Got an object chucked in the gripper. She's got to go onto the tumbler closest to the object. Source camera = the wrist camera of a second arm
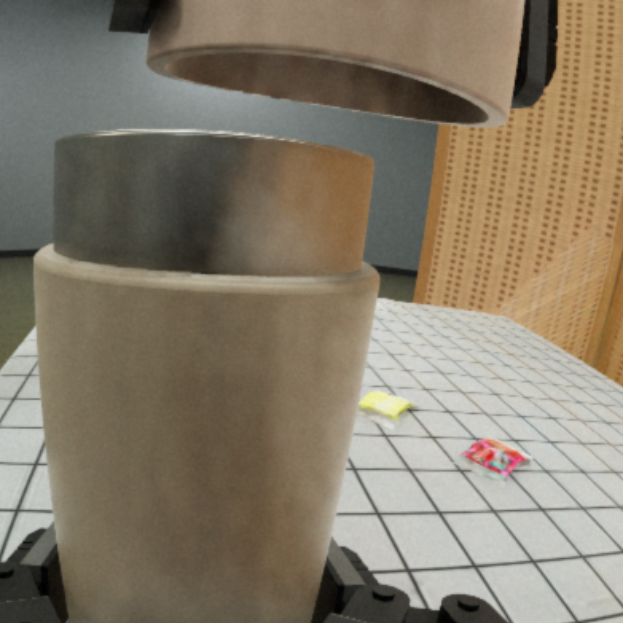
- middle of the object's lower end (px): [327, 88]
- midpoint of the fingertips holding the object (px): [339, 45]
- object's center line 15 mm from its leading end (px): [337, 13]
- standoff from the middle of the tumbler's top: 12.3 mm
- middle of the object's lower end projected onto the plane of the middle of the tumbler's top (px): [321, 152]

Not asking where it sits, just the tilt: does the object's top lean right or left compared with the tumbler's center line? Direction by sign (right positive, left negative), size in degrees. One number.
2

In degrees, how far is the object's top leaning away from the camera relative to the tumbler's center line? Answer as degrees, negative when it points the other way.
-2

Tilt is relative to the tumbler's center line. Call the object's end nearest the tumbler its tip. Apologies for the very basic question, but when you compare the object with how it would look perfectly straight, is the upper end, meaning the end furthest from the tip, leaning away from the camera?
No

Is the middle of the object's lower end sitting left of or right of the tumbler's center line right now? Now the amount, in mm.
right, 18.9 mm
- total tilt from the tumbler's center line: 3 degrees
